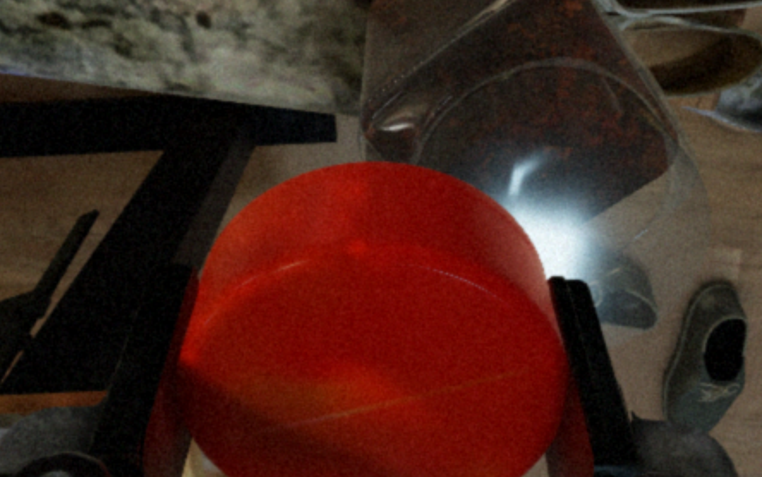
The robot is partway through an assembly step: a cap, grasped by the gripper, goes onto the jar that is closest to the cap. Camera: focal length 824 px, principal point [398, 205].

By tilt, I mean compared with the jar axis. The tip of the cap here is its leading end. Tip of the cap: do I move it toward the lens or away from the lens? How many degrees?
Away from the lens, 5°
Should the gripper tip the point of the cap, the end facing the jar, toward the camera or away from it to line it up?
Away from it
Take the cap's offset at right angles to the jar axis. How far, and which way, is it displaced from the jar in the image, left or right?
33 mm left
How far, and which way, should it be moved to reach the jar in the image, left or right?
33 mm right
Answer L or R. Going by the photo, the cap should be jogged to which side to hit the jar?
R
